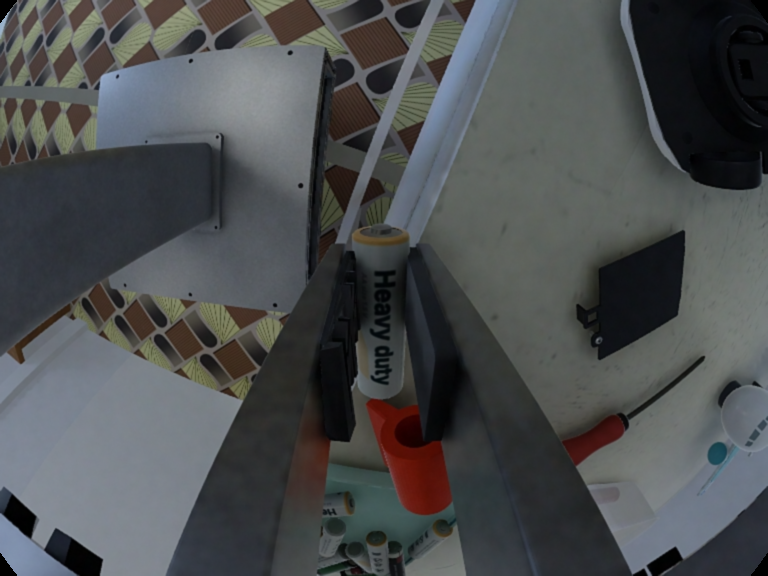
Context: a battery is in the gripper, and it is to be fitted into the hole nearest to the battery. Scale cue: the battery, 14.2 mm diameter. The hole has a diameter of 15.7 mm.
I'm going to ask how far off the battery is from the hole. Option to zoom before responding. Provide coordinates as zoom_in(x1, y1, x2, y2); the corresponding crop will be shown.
zoom_in(260, 200, 530, 470)
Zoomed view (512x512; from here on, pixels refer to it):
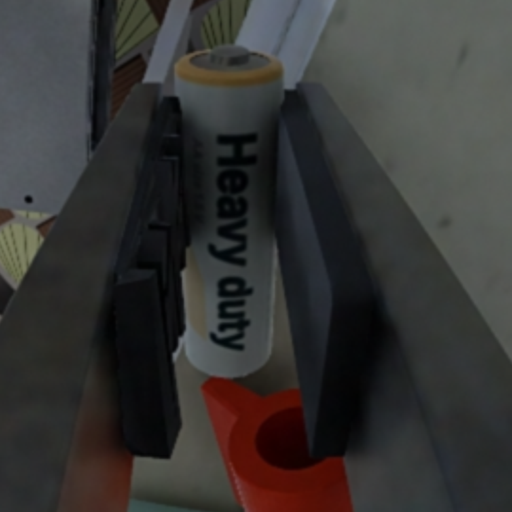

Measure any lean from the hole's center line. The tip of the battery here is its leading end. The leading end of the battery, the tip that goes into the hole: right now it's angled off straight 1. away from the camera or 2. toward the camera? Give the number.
1

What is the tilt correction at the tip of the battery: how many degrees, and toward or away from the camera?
2° toward the camera

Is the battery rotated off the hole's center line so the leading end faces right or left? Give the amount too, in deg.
Left, 10°

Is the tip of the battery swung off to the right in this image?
No.

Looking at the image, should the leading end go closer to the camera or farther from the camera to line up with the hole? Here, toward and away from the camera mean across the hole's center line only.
Closer
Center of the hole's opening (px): (296, 437)
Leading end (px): (228, 351)
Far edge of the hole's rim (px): (289, 407)
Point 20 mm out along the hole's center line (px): (283, 361)
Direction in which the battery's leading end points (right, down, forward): [-0.01, 0.91, 0.42]
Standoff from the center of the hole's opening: 22.5 mm
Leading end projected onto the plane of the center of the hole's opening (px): (249, 436)
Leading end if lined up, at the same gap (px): (281, 350)
